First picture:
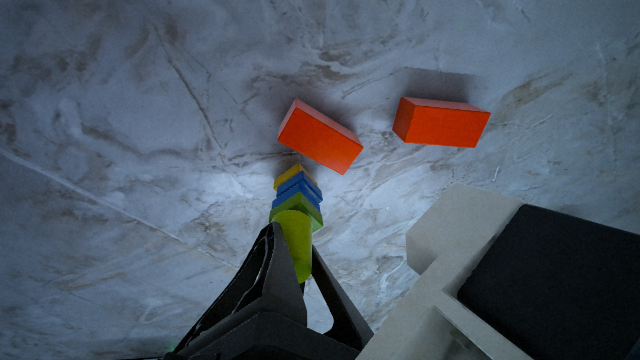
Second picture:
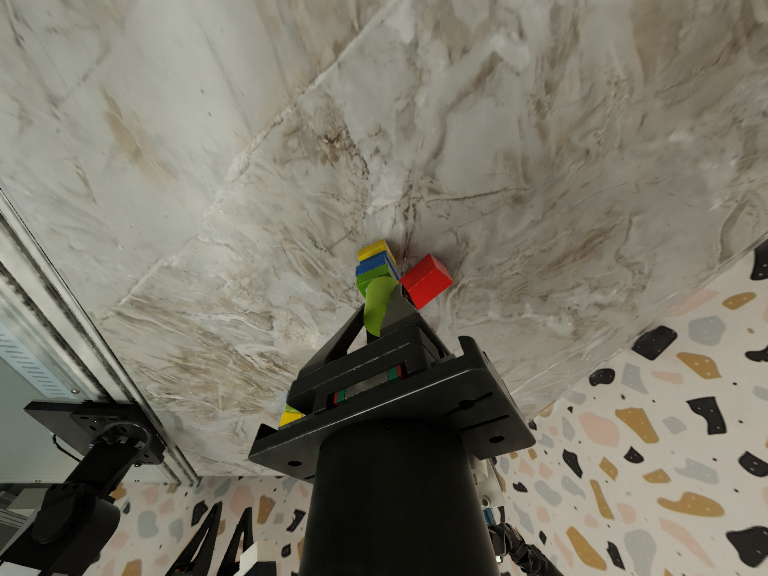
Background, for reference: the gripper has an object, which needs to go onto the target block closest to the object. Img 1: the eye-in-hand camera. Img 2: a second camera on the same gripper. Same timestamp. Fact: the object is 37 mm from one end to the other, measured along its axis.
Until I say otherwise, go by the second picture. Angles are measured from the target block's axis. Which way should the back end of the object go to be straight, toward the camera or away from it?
Away from the camera, by 5°.

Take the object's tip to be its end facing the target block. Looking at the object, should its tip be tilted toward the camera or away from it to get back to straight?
toward

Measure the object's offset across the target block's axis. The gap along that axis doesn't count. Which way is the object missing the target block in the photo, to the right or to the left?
It's missing it to the right.

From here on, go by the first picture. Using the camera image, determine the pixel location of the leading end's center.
(291, 224)

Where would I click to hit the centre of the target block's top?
(296, 225)

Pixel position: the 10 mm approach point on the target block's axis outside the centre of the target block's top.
(296, 234)

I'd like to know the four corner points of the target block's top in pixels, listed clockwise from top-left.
(267, 223), (299, 202), (324, 226), (293, 245)

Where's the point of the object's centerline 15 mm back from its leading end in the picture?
(289, 241)

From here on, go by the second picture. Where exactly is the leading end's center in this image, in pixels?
(384, 291)

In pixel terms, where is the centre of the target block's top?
(379, 291)

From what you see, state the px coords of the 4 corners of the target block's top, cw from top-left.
(355, 286), (387, 271), (402, 297), (372, 309)

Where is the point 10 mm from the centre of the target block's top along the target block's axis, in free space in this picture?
(380, 299)

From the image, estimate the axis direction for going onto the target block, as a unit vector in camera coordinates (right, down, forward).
[-0.06, -0.60, 0.80]

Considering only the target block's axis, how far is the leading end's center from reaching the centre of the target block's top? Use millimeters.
3 mm

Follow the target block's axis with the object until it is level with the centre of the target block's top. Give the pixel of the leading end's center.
(384, 289)

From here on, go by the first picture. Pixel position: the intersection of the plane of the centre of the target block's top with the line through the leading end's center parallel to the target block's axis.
(291, 221)

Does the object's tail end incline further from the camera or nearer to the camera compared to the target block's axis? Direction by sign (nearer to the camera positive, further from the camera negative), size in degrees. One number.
-5
